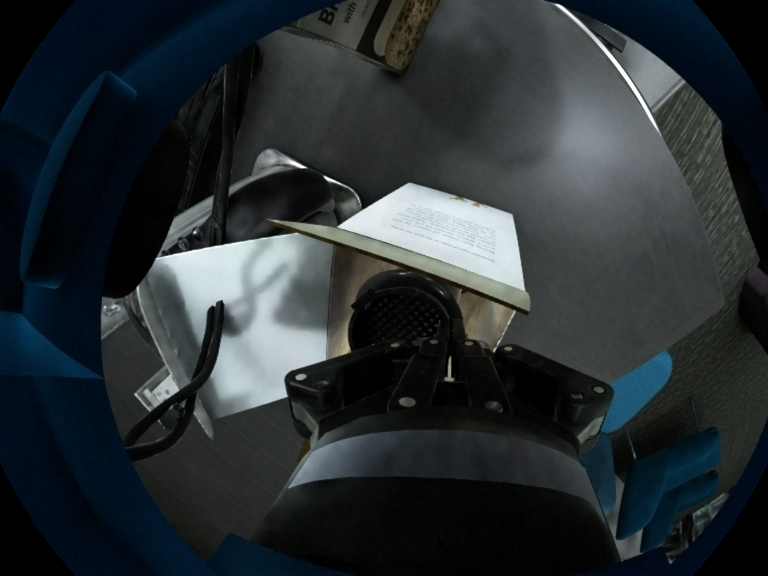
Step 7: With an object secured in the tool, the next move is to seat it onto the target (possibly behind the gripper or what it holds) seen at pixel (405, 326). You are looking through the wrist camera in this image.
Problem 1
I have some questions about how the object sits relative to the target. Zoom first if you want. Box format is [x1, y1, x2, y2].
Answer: [310, 200, 520, 410]
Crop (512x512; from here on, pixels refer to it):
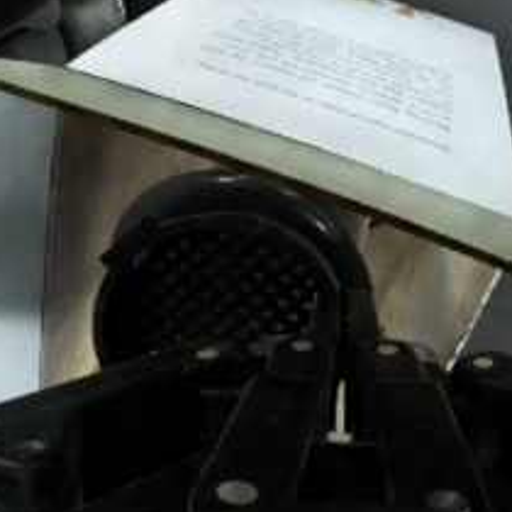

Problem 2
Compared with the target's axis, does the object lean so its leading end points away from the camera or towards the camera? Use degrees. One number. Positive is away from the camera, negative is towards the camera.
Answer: 13

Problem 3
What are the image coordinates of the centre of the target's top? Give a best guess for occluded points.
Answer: (233, 307)

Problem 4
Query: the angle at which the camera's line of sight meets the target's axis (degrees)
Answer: 41°

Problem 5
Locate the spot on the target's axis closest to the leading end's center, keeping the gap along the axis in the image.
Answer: (221, 332)

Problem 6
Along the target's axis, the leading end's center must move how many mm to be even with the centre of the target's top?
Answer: 12 mm

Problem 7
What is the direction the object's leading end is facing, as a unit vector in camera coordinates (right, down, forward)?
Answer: [0.35, -0.27, 0.90]

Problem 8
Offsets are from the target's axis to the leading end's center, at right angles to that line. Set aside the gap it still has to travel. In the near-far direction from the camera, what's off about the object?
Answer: It's too near the camera.

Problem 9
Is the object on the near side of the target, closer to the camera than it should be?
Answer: Yes

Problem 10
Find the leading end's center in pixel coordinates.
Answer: (230, 317)

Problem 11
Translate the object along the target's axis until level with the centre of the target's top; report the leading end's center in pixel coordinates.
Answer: (243, 293)

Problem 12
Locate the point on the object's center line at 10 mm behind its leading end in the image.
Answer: (220, 333)

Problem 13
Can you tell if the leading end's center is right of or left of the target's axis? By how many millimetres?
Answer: right, 1 mm
